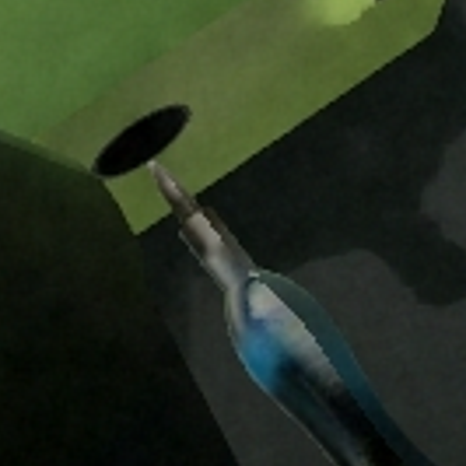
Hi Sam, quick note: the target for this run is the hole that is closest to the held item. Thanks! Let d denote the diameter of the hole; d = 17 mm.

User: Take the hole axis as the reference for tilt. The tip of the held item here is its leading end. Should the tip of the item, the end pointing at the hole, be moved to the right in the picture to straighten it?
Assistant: Yes
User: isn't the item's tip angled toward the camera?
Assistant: yes
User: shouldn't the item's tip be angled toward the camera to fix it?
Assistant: no
